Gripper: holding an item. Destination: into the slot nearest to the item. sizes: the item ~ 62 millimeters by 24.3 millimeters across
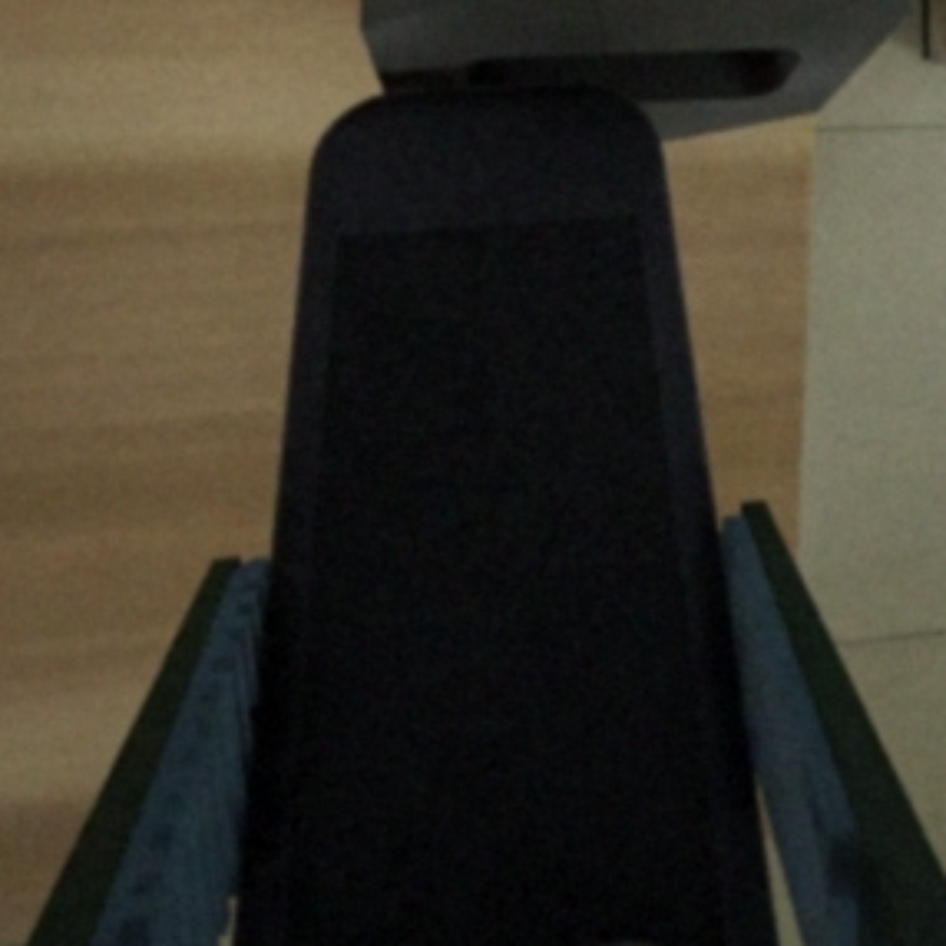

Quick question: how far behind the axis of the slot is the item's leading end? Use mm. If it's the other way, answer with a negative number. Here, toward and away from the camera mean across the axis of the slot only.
-3.9

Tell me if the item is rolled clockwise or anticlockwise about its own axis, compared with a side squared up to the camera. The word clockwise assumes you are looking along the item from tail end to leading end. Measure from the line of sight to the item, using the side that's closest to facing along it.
anticlockwise

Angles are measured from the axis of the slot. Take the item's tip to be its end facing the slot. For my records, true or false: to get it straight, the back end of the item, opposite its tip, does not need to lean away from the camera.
False

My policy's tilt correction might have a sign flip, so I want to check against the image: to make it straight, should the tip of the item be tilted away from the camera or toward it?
The tip should be tilted toward the camera.

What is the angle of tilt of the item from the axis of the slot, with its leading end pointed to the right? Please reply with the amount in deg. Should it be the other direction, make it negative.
-1

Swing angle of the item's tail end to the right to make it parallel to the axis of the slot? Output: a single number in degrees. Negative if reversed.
-1
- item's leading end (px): (489, 107)
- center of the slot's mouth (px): (629, 79)
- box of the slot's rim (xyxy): [454, 47, 811, 109]
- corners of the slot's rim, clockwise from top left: (454, 58), (811, 47), (773, 97), (462, 109)
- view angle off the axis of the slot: 70°
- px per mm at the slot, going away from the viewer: 1.7
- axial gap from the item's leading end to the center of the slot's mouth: 5.3 mm
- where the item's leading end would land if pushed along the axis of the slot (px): (489, 81)
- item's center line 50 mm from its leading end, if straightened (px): (497, 386)
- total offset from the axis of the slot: 27.5 mm
